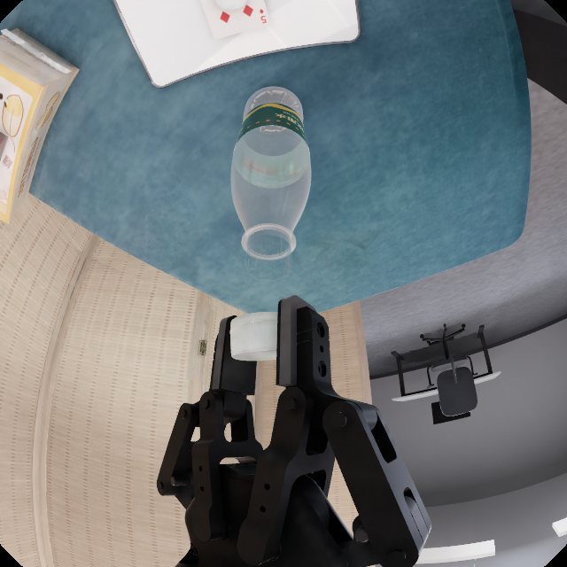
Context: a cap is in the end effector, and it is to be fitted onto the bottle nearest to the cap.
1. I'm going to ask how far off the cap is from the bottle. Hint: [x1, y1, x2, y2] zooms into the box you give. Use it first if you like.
[190, 190, 380, 380]
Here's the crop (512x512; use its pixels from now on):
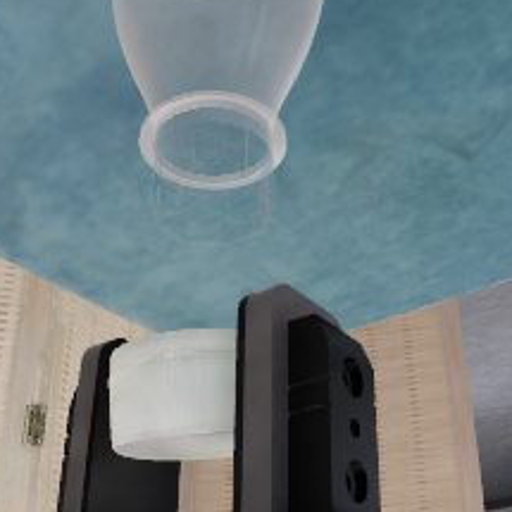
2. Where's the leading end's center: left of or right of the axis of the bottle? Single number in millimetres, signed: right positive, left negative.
-1.5
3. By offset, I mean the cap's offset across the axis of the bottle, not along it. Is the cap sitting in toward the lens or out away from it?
in
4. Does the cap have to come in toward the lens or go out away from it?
out
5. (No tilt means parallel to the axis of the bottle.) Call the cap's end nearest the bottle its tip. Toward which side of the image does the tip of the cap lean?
Left
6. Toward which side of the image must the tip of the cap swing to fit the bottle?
Right
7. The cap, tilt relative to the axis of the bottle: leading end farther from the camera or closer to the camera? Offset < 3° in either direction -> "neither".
closer
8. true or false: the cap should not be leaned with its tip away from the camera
false
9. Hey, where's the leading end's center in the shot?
(198, 354)
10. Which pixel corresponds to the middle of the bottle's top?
(210, 212)
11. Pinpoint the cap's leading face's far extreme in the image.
(197, 375)
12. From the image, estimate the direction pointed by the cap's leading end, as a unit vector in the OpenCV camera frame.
[-0.08, -0.91, 0.40]
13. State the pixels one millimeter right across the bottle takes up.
5.1
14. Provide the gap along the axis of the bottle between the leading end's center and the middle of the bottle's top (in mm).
31.1
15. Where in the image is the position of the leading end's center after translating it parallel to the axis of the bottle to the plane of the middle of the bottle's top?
(203, 207)
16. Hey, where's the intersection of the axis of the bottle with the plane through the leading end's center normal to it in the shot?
(206, 359)
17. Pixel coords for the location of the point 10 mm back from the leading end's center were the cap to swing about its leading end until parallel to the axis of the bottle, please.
(196, 409)
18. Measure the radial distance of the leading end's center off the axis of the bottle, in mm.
2.4
